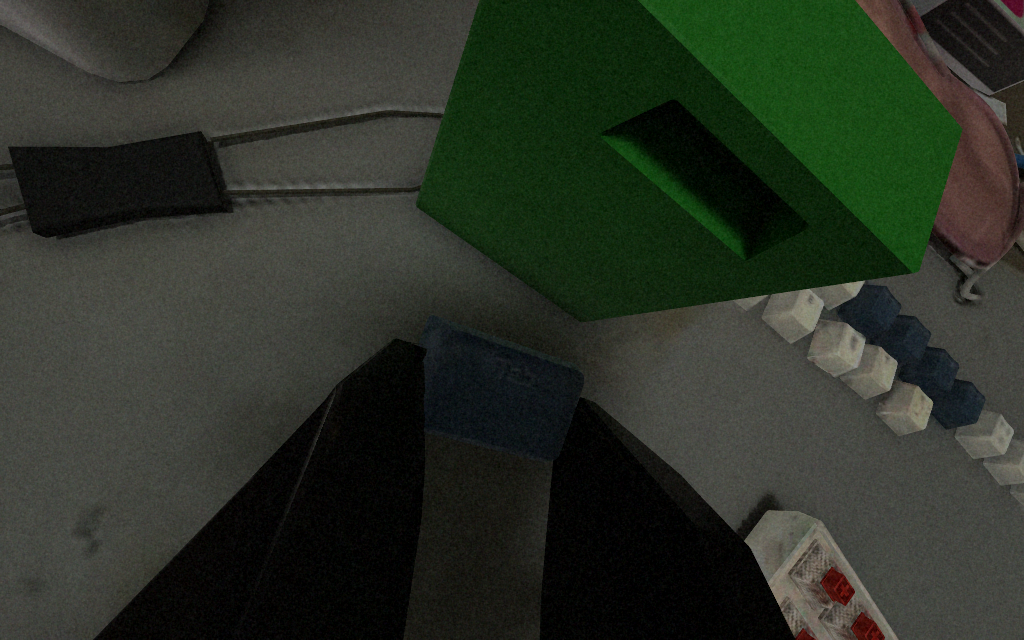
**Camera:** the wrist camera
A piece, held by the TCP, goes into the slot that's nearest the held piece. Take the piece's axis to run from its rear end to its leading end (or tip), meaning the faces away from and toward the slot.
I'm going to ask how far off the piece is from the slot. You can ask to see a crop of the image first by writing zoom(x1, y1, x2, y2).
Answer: zoom(310, 10, 920, 620)
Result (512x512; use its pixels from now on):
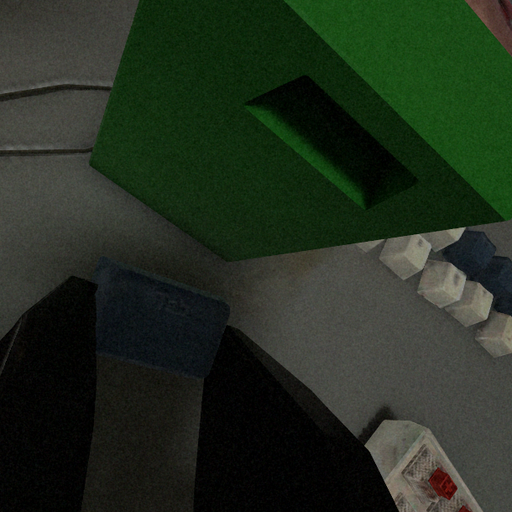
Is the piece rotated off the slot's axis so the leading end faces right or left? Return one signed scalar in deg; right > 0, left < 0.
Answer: -9
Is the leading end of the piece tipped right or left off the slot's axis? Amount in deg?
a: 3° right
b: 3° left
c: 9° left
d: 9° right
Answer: c
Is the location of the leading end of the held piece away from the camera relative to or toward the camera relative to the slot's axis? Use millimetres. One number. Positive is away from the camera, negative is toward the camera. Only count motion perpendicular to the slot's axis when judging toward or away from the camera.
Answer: 14.9
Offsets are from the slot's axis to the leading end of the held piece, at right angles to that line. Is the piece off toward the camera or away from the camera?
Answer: away from the camera
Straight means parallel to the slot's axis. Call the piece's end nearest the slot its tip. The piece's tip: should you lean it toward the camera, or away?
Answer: away
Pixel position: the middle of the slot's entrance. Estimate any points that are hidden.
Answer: [333, 147]
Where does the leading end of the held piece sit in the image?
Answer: [173, 280]
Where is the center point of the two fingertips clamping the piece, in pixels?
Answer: [160, 312]
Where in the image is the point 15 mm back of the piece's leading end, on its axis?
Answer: [146, 356]
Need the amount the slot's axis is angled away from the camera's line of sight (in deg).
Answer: 49°
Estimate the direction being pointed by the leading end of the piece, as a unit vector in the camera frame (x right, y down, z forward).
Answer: [0.33, -0.94, 0.02]
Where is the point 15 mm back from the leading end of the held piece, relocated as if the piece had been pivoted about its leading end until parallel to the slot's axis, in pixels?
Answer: [132, 352]
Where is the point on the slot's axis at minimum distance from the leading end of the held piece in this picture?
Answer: [257, 302]
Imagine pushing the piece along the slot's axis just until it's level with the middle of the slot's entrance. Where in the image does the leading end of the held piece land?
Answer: [240, 162]
